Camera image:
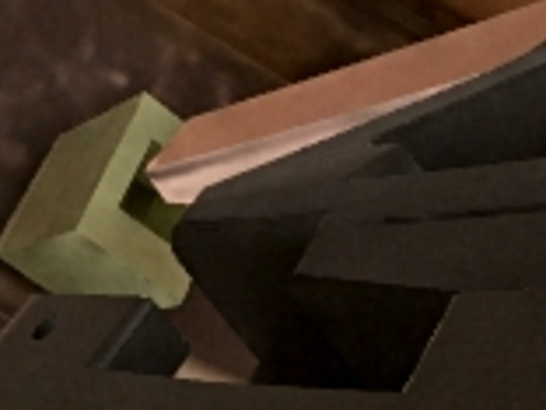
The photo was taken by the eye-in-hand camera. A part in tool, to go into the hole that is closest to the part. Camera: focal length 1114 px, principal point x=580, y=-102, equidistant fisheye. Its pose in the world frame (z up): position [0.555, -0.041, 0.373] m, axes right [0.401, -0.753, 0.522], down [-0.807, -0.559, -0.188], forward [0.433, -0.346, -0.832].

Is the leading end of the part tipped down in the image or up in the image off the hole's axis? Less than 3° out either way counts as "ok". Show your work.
Leading end at x=178, y=159
30 mm back along its center line: x=275, y=149
If it were straight, that would be at x=258, y=127
The difference has a component of 26.6 px down in the image
At about 5.35 px/mm, that's 26.6 / 5.35 = 5.0 mm
Its back end leans asin(5.0 / 30) = 10° that way, so its leading end points up in the image
So: Up
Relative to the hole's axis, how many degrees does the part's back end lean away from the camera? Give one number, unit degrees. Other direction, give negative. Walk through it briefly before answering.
Leading end at x=178, y=159
30 mm back along its center line: x=275, y=149
If it were straight, that would be at x=258, y=127
The difference has a component of 9.5 px farther from the camera
At about 4.15 px/mm, that's 9.5 / 4.15 = 2.3 mm
Its back end leans asin(2.3 / 30) = 4° that way, so its leading end points closer to the camera
So: 4
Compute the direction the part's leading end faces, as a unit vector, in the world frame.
[-0.31, 0.35, -0.88]
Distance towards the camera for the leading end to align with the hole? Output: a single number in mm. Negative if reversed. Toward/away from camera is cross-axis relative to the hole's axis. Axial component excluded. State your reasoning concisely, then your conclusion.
Leading end at x=178, y=159, hole at x=161, y=191
Gap along the axis ≈ 5.5 mm
Pushed straight in, it lands at x=165, y=164
Its miss has a component of 13.2 px farther from the camera
Scale that way ≈ 3.94 px/mm
Offset = 13.2 / 3.94 = 3.4 mm
So: 3.4
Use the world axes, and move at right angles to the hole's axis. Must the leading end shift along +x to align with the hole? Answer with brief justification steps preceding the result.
Move down in the image ≈ 5.0 mm, along [-0.63, -0.77, 0.11]
Move farther from the camera ≈ -3.3 mm, along [0.68, -0.61, -0.40]
x: 5.0 × -0.63 + -3.3 × 0.68 = -5.4 mm
So: No
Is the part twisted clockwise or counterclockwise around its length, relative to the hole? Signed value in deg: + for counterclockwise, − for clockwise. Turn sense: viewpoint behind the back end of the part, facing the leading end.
-14
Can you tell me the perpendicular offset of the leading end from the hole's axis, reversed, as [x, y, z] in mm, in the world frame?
[-5.4, -1.8, 1.9]
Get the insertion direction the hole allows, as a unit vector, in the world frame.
[-0.37, 0.18, -0.91]
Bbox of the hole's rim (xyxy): [117, 138, 203, 246]
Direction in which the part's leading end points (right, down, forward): [-0.85, 0.22, 0.48]
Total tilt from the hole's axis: 11°
